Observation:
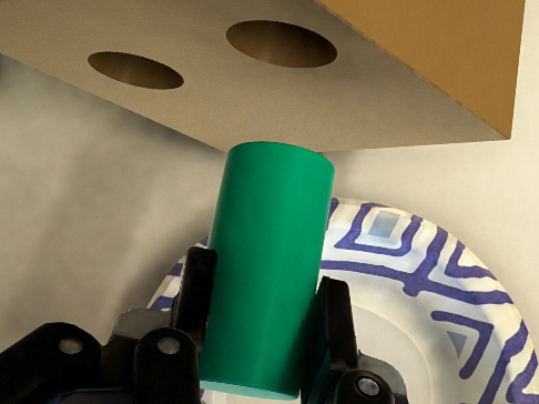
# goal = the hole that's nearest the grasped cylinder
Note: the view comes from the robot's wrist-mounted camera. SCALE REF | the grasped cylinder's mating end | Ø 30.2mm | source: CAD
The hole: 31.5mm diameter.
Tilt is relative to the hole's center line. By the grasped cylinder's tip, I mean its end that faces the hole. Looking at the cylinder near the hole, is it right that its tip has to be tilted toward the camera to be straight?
Yes
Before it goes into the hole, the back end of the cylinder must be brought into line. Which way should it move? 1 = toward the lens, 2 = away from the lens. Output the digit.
2
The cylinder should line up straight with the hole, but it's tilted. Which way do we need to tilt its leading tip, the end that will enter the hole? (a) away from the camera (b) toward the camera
b
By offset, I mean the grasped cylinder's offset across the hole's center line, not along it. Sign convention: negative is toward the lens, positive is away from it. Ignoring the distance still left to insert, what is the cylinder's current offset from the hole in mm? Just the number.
3
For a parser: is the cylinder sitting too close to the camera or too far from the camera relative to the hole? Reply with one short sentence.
It is too far from the camera.
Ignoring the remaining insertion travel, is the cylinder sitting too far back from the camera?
Yes.
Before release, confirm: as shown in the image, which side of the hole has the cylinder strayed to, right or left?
Right
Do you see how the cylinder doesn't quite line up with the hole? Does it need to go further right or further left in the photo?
It needs to go further left.
